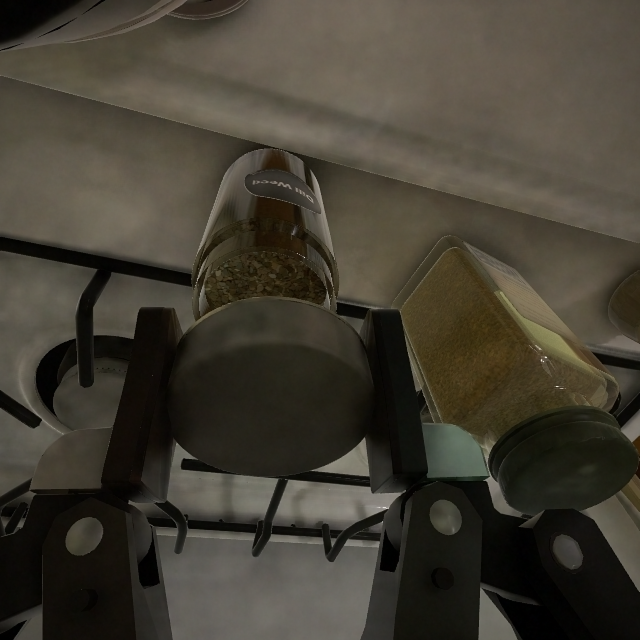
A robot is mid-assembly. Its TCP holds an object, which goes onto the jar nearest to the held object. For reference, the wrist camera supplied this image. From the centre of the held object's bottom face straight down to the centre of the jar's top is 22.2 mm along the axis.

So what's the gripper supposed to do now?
Tilt the object's rear end 2.8° closer to the camera, pivoting on its leading end. Shift the object 2.4 mm left and 2.3 mm closer to the camera. Then slide it straight on.
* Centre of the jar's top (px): (265, 311)
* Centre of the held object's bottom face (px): (273, 373)
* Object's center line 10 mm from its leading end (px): (272, 406)
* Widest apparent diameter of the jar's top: 145 px
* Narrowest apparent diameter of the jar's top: 118 px
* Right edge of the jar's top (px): (336, 313)
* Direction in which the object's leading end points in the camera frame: [-0.08, -0.62, 0.78]
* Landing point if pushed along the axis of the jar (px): (274, 318)
